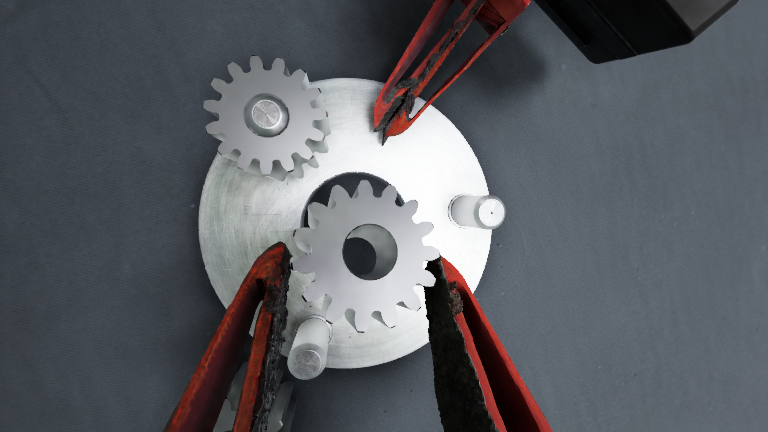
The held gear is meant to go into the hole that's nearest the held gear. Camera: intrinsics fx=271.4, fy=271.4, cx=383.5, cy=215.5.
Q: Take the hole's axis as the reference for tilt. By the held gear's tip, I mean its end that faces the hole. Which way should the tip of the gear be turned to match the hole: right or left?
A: Right
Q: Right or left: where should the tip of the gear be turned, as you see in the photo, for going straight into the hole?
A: right
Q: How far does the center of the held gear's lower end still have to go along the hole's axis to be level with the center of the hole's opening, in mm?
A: Can't tell exactly when looking along the axis: about 24 to 38 mm. A side view would settle it.
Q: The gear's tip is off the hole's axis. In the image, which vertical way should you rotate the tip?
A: Up
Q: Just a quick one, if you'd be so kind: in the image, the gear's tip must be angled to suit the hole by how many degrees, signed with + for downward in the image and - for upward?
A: -14.9°
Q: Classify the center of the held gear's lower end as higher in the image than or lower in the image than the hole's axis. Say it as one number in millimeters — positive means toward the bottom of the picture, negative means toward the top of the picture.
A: 9
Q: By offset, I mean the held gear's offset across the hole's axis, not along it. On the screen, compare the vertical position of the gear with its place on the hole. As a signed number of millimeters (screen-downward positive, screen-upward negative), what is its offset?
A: +9 mm
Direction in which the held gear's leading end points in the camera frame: [-0.26, 0.22, 0.94]
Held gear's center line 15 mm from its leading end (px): [363, 254]
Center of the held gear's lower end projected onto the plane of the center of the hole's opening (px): [353, 245]
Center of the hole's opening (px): [356, 226]
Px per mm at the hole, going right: 2.1
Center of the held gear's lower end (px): [356, 257]
